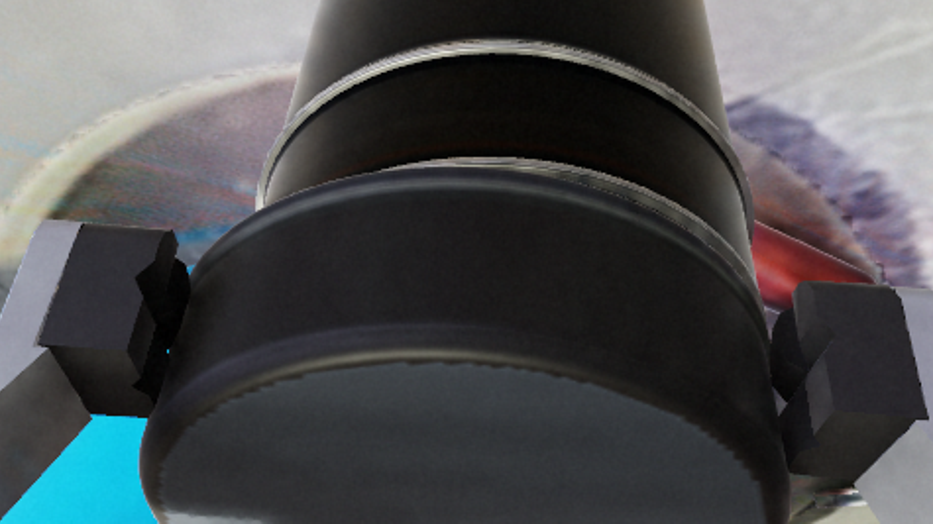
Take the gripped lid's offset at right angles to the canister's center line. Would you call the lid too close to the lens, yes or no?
Yes
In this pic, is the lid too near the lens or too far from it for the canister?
Too near
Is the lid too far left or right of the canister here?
left
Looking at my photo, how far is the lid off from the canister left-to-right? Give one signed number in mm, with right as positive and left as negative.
-4.0 mm
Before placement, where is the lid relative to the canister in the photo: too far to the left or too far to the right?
It's too far to the left.
